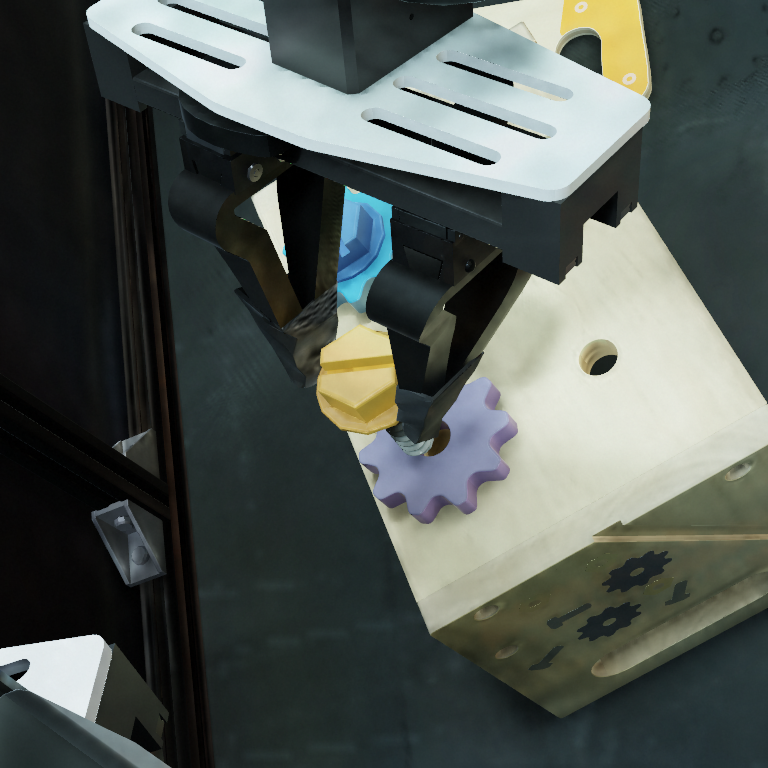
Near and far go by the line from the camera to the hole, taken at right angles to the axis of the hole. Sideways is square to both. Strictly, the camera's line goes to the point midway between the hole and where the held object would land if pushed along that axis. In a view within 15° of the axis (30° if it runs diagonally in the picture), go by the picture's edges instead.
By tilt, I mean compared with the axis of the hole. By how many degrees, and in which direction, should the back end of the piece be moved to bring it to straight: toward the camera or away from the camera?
6°, away from the camera
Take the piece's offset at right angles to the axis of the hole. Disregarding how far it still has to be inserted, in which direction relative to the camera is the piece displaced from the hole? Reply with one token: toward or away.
away
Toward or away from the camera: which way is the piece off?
Away from the camera
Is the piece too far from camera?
Yes
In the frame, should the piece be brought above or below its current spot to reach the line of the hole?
Above
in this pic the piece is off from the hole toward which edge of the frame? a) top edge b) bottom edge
b
